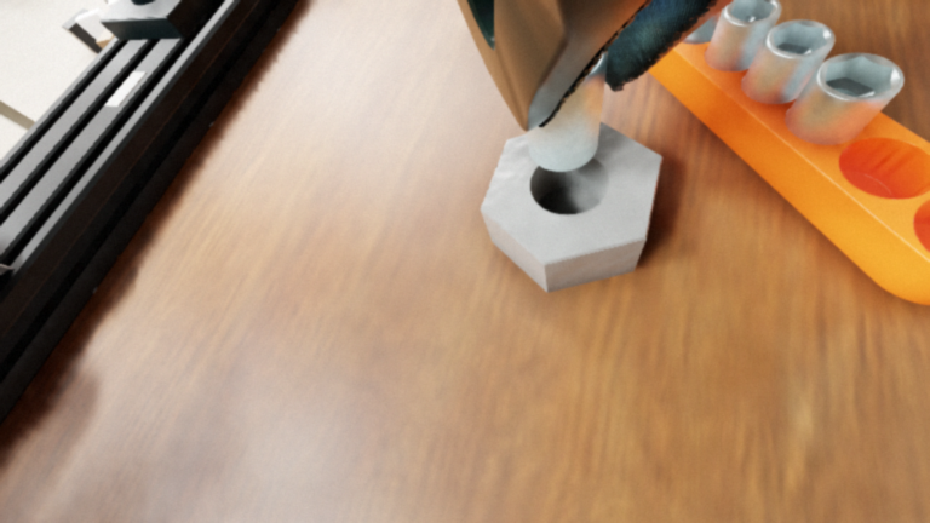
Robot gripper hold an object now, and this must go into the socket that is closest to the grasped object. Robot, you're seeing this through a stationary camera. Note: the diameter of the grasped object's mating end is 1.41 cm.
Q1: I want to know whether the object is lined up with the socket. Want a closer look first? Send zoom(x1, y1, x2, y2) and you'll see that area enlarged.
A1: zoom(440, 70, 640, 270)
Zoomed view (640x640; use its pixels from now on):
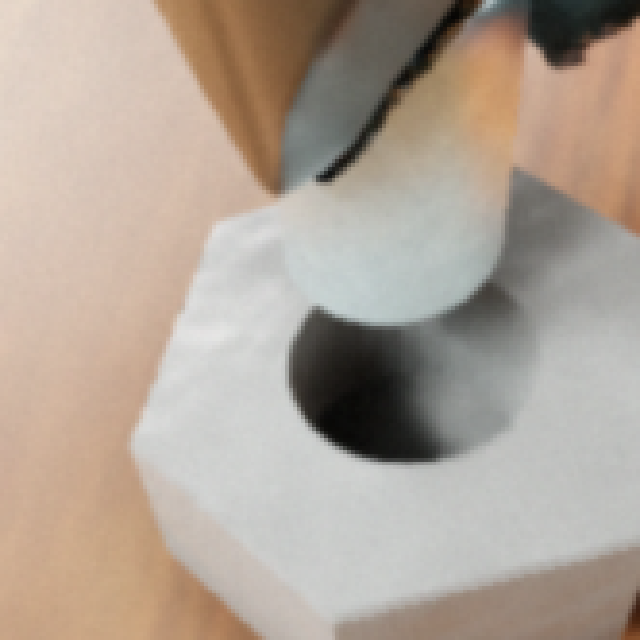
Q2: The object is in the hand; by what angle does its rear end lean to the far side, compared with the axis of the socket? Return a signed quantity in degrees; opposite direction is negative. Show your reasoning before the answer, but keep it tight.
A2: Leading end at [391, 243]
10 mm back along its center line: [393, 124]
If it were straight, that would be at [390, 123]
The difference has a component of 2.1 px to the near side
At about 12.8 px/mm, that's 2.1 / 12.8 = 0.2 mm
Its rear end leans asin(0.2 / 10) = 1° that way, so its leading end points to the far side
Final answer: -1
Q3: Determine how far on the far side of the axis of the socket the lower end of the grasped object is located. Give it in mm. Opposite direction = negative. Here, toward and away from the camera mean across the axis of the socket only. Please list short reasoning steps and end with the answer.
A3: Leading end at [391, 243], socket at [410, 360]
Gap along the axis ≈ 4.7 mm
Pushed straight in, it lands at [392, 290]
Its miss has a component of 70.6 px to the far side
Scale that way ≈ 11.99 px/mm
Offset = 70.6 / 11.99 = 5.9 mm
Final answer: 5.9
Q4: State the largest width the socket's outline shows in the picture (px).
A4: 254 px
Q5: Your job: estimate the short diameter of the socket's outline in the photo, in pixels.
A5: 198 px
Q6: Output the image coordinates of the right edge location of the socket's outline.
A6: [540, 352]
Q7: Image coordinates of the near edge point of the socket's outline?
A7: [411, 465]
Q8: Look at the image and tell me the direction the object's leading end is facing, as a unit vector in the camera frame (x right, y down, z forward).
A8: [0.22, 0.41, 0.89]
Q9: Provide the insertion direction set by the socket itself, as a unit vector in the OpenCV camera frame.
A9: [0.24, 0.42, 0.87]
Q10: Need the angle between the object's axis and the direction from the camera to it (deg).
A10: 41 degrees
